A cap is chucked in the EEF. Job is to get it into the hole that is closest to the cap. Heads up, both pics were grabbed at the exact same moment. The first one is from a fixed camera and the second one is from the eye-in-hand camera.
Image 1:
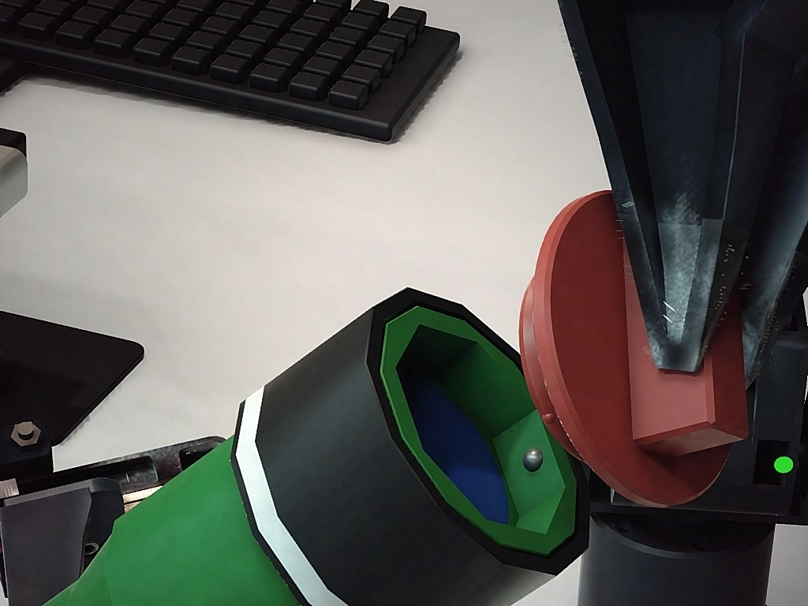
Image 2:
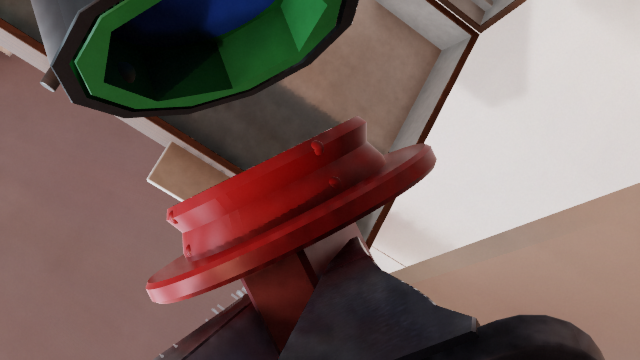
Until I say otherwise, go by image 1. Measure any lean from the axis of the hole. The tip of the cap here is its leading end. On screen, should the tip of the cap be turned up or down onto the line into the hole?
down
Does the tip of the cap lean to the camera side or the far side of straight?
It leans to the far side, by 9.8°.
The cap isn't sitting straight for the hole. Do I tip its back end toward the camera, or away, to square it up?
Away
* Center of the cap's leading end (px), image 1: (585, 362)
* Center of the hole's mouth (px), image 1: (482, 428)
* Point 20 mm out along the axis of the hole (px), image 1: (561, 374)
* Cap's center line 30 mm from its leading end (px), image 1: (720, 324)
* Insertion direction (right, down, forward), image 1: [-0.71, 0.52, 0.48]
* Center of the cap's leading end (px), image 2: (263, 161)
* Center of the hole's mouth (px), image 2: (217, 43)
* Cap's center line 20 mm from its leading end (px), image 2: (310, 257)
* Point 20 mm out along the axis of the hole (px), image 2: (250, 135)
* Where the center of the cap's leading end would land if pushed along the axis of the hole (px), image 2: (219, 44)
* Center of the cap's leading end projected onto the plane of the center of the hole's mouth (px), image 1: (484, 432)
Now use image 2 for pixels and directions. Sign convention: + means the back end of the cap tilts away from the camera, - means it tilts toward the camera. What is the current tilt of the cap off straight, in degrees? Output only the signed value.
+17.3
